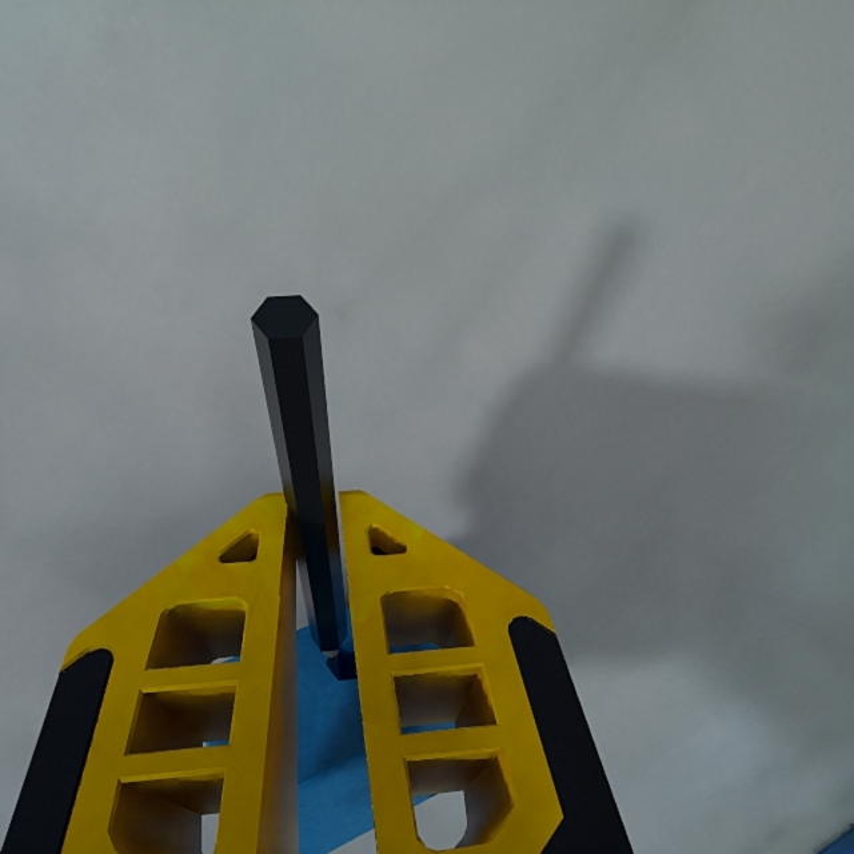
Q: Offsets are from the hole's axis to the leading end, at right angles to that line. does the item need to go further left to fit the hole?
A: no

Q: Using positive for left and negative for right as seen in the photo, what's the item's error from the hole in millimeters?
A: +3 mm

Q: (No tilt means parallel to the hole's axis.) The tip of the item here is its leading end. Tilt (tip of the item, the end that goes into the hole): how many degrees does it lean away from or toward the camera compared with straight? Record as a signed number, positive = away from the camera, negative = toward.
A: 8°

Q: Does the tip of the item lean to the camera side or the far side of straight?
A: It leans to the far side, by 8°.
